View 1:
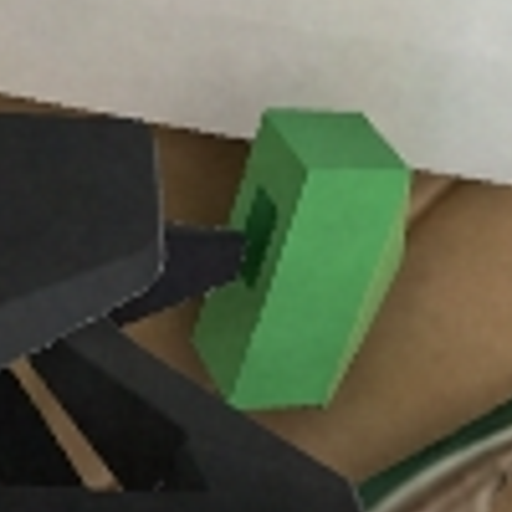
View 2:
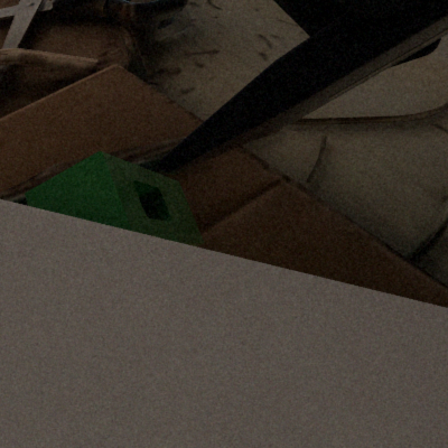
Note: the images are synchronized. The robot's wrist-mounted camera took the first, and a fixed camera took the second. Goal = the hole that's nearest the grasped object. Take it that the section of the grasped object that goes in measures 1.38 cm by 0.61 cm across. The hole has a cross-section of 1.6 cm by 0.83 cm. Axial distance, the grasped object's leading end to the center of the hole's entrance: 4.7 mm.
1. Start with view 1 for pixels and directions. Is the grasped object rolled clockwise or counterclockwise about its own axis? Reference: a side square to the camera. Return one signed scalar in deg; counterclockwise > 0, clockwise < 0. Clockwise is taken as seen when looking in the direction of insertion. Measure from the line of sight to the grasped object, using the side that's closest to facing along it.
-33.7
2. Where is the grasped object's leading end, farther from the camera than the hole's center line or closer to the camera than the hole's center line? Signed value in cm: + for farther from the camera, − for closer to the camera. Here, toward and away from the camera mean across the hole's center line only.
-0.4
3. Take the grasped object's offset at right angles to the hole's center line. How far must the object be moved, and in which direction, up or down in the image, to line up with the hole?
3 mm up
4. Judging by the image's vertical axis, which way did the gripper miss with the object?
Down
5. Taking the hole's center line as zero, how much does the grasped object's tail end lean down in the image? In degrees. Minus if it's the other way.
6.6
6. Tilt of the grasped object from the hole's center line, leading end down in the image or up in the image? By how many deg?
6.6° up
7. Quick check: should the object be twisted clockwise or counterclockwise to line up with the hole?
clockwise
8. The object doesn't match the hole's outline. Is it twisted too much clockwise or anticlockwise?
anticlockwise
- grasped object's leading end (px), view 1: (241, 254)
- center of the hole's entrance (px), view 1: (255, 238)
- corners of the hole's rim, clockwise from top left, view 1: (259, 181), (279, 211), (251, 294), (232, 263)
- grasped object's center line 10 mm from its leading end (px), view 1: (183, 263)
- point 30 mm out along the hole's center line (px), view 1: (76, 238)
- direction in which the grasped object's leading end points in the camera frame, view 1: [0.91, -0.02, 0.40]
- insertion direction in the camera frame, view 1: [0.94, 0.08, 0.33]
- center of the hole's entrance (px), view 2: (153, 201)
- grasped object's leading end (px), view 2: (164, 169)
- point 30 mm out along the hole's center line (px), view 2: (299, 131)
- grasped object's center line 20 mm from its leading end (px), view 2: (254, 113)
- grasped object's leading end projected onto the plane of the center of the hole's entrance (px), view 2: (144, 179)
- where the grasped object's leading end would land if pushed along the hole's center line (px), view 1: (268, 254)
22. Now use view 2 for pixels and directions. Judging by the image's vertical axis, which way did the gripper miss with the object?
Up
